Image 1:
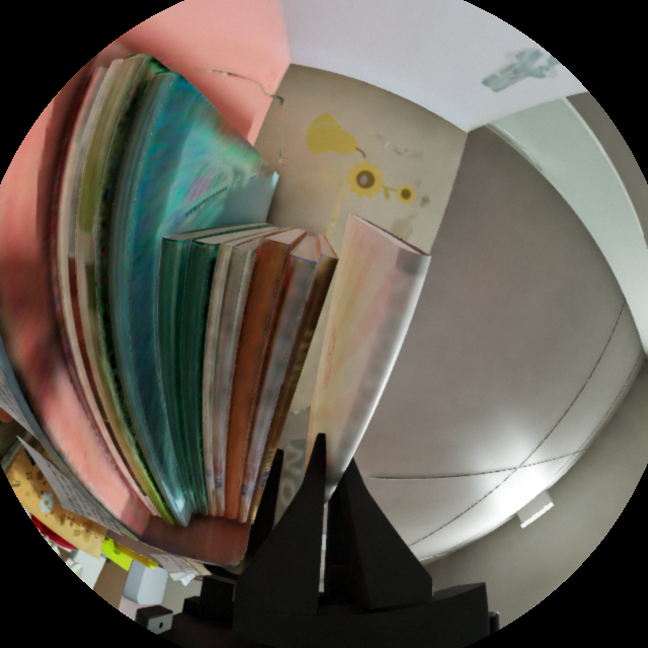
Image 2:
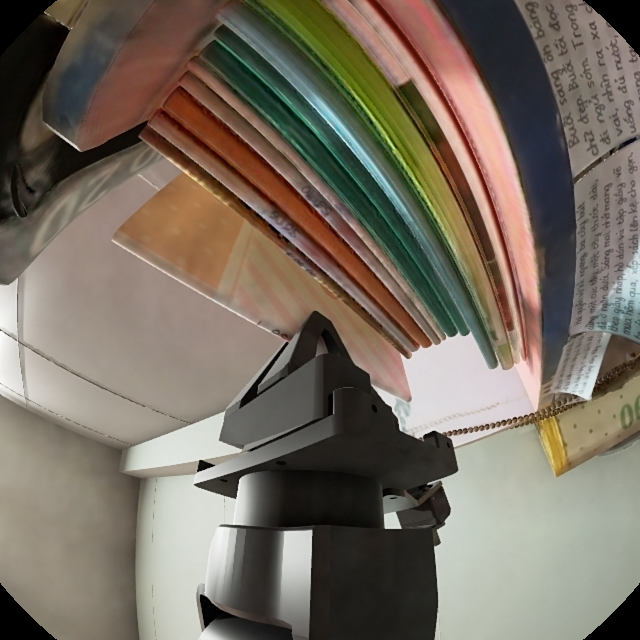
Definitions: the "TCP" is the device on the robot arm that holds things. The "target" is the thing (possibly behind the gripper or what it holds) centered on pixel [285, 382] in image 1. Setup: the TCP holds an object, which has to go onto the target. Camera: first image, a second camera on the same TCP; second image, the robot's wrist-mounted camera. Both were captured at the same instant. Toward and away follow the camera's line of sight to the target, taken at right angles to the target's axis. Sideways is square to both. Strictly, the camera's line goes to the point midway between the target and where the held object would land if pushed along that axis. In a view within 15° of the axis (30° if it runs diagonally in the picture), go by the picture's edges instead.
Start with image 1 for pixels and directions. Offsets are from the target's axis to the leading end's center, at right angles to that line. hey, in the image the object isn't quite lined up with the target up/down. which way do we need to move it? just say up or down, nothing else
down
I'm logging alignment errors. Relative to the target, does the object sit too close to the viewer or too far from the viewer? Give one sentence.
It sits too close to the viewer.
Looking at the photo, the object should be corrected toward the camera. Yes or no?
No
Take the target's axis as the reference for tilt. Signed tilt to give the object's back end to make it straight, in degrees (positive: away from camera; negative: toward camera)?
+7°
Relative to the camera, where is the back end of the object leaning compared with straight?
Toward the camera
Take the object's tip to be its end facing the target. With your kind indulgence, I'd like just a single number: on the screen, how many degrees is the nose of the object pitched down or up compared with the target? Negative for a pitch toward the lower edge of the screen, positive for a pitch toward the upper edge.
-5°
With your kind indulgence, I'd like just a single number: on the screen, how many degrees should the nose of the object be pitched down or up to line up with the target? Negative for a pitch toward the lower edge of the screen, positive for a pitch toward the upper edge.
+5°
